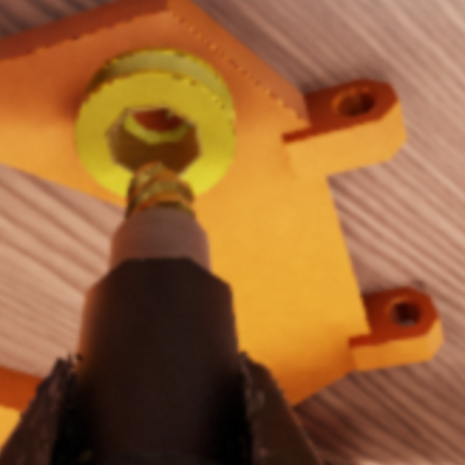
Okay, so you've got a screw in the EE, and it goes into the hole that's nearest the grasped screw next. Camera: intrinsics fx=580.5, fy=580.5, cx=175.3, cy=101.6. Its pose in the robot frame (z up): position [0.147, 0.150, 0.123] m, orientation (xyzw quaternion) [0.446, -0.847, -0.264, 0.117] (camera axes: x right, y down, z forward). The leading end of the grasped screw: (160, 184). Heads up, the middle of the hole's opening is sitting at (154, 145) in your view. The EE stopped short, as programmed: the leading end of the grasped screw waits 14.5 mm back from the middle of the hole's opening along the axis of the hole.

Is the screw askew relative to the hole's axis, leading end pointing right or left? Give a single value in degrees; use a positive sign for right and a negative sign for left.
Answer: -3
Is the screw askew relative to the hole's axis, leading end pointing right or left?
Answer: Left
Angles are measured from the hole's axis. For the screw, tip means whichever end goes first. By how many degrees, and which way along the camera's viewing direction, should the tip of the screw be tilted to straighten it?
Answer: 2° toward the camera
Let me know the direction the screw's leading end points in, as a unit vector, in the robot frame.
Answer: [0.00, 0.07, -1.00]
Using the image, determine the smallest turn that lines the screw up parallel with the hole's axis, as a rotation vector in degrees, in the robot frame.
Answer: [-4, 0, 0]
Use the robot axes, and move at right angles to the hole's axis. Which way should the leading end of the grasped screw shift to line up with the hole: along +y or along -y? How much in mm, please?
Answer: 3.1 mm +y
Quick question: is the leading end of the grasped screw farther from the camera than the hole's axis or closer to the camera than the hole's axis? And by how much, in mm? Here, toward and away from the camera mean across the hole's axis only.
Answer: 2.4 mm closer
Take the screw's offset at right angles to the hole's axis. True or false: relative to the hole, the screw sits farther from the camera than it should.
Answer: False
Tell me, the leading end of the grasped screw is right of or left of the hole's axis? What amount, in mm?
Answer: 1.9 mm right
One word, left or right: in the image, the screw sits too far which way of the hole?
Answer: right
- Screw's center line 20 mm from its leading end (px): (159, 266)
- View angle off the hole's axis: 38°
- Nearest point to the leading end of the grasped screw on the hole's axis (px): (149, 192)
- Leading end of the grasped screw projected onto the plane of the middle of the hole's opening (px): (164, 136)
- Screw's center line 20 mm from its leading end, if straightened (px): (152, 269)
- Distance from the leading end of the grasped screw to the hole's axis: 3.1 mm
